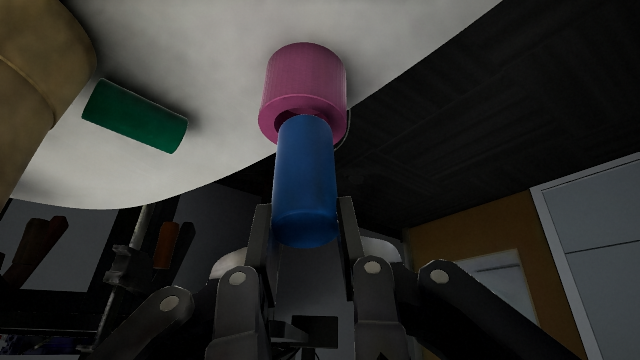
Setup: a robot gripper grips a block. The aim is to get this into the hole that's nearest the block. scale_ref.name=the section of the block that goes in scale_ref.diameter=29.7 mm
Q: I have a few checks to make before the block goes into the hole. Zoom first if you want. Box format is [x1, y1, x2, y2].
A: [200, 0, 490, 290]
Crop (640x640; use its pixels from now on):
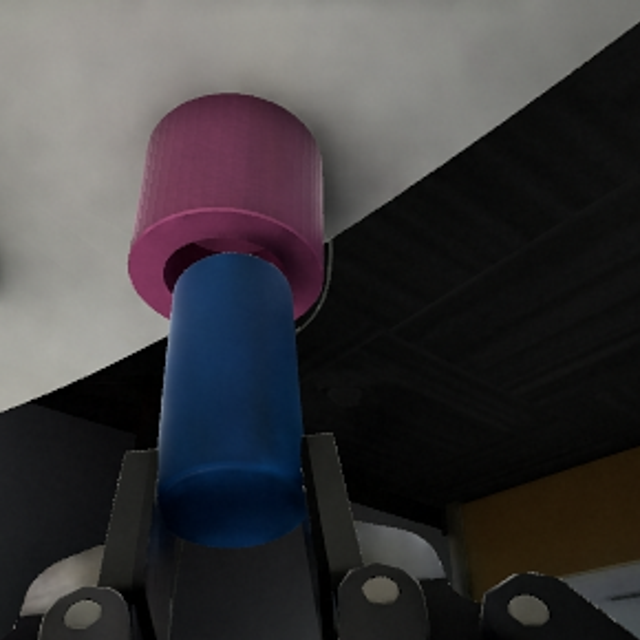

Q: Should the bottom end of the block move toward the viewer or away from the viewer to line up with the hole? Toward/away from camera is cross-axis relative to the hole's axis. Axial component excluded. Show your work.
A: Leading end at (232, 299), hole at (226, 280)
Gap along the axis ≈ 13.7 mm
Pushed straight in, it lands at (235, 256)
Its miss has a component of 25.0 px toward the viewer
Scale that way ≈ 2.47 px/mm
Offset = 25.0 / 2.47 = 10.1 mm
So: Away

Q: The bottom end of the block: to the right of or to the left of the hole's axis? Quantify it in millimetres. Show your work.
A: Leading end at (232, 299), hole at (226, 280)
Gap along the axis ≈ 13.7 mm
Pushed straight in, it lands at (235, 256)
Its miss has a component of 8.0 px to the right
Scale that way ≈ 3.81 px/mm
Offset = 8.0 / 3.81 = 2.1 mm
So: 2.1 mm right

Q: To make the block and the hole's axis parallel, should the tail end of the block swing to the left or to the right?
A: Left

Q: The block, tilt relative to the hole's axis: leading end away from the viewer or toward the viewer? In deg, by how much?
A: 13° away

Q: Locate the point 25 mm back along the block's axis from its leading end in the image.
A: (233, 372)

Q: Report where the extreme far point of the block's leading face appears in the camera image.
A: (230, 342)

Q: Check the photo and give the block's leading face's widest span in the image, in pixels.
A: 119

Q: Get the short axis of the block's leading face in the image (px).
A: 91

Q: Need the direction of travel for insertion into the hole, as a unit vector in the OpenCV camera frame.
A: [0.03, -0.87, 0.49]
